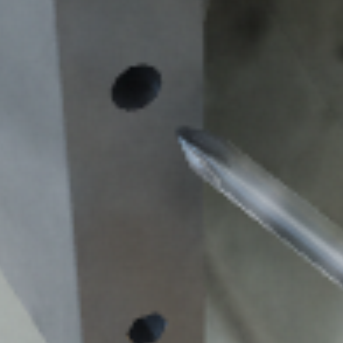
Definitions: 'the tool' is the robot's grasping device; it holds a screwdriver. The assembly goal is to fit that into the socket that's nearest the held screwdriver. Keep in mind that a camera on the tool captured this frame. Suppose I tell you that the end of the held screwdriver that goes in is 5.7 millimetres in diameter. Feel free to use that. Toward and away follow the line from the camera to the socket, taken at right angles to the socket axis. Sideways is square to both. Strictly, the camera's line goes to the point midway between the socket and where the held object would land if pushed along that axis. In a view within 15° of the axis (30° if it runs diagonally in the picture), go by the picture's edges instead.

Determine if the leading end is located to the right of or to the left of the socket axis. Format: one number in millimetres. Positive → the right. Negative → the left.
0.8

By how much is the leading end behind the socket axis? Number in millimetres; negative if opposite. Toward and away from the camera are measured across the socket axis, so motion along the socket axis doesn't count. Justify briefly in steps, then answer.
Leading end at (178, 130), socket at (136, 87)
Gap along the axis ≈ 2.7 mm
Pushed straight in, it lands at (168, 118)
Its miss has a component of 44.0 px away from the viewer
Scale that way ≈ 5.7 px/mm
Offset = 44.0 / 5.7 = 7.7 mm
Answer: 7.7

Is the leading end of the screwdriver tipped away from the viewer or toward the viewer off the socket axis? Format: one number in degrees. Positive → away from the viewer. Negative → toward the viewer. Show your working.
Leading end at (178, 130)
20 mm back along its center line: (281, 211)
If it were straight, that would be at (250, 220)
The difference has a component of 14.7 px away from the viewer
At about 5.24 px/mm, that's 14.7 / 5.24 = 2.8 mm
Its back end leans asin(2.8 / 20) = 8° that way, so its leading end points toward the viewer
Answer: -8

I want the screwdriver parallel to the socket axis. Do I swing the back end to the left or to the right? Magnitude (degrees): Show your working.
Leading end at (178, 130)
20 mm back along its center line: (281, 211)
If it were straight, that would be at (250, 220)
The difference has a component of 29.7 px to the right
At about 7.97 px/mm, that's 29.7 / 7.97 = 3.7 mm
Its back end leans asin(3.7 / 20) = 11° that way, so its leading end points to the left
Answer: left, 11°

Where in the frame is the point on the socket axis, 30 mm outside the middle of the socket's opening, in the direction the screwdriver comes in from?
(248, 227)

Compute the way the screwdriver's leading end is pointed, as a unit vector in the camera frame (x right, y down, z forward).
[-0.73, -0.56, 0.39]
